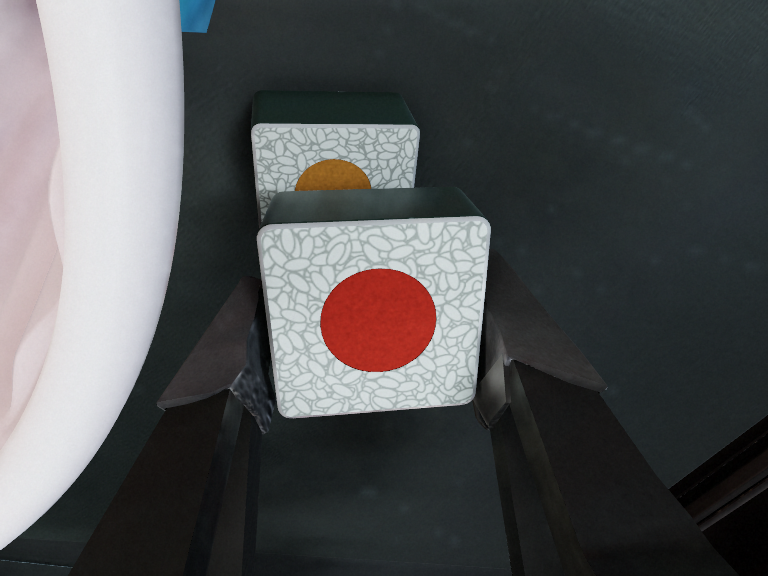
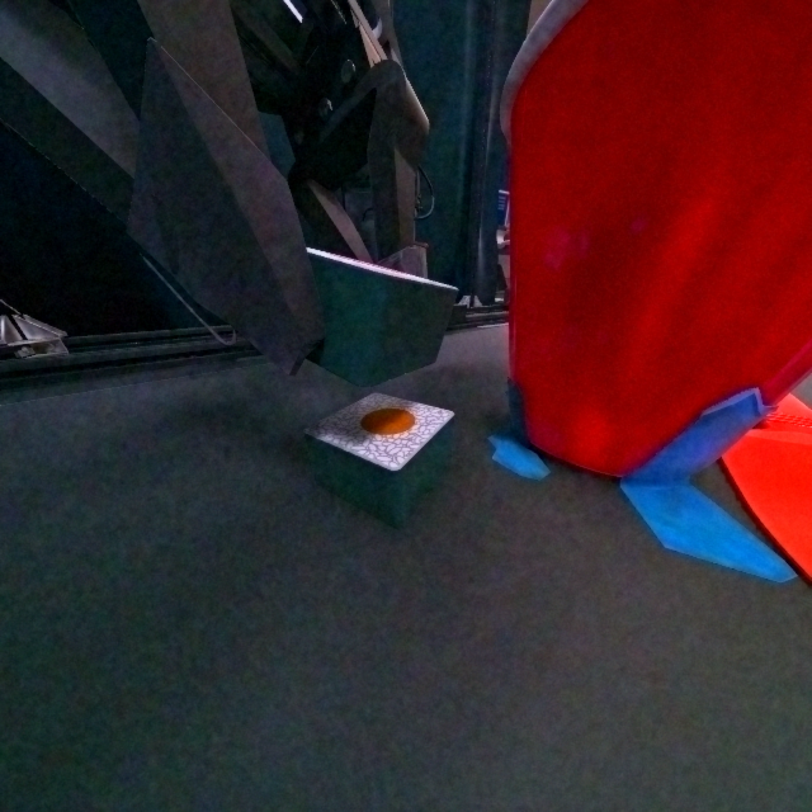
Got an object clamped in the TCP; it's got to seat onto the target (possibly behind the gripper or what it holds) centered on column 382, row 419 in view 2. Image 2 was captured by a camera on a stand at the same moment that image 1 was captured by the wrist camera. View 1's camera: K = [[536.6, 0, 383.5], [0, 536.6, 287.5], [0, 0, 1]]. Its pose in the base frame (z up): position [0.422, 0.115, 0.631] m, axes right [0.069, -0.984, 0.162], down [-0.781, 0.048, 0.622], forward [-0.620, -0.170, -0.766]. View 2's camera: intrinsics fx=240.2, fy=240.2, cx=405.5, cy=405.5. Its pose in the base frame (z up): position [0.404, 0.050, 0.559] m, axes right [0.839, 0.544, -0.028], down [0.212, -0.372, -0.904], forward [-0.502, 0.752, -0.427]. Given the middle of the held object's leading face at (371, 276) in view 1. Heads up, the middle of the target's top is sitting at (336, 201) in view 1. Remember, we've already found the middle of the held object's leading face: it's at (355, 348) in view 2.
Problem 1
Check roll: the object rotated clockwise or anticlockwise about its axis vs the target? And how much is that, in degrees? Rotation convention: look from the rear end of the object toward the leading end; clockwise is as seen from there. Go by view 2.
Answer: anticlockwise, 3°
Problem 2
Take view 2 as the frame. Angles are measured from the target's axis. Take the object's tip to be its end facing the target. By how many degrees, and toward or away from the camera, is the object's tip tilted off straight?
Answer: 6 degrees, away from the camera.
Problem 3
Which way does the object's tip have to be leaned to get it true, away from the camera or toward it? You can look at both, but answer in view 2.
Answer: Toward
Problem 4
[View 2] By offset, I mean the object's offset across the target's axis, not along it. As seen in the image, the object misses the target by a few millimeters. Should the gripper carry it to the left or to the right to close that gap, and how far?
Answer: To the right, 6.3 mm
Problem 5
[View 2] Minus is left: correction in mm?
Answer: 6.3 mm
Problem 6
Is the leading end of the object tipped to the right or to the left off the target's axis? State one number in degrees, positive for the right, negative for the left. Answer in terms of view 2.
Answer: -15
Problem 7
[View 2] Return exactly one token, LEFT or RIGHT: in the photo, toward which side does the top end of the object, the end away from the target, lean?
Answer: RIGHT
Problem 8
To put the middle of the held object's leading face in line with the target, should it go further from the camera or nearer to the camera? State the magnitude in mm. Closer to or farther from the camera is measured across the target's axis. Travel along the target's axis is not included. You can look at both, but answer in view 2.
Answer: further, 0.8 mm
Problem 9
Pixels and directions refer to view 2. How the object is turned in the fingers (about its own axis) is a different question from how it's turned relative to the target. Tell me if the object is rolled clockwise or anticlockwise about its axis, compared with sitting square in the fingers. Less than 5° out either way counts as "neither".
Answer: neither
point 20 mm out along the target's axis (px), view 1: (346, 250)
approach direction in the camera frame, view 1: [-0.16, -0.62, 0.77]
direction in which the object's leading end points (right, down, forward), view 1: [-0.07, -0.40, 0.91]
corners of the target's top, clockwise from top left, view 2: (298, 429), (375, 391), (457, 410), (396, 471)
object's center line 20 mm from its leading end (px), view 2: (367, 269)
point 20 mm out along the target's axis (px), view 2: (378, 360)
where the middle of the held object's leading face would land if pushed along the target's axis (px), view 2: (363, 422)
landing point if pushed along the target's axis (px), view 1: (356, 216)
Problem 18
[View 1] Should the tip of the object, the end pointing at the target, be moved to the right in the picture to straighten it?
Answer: No
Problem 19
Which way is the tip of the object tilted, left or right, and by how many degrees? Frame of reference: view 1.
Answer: Right, 3 degrees
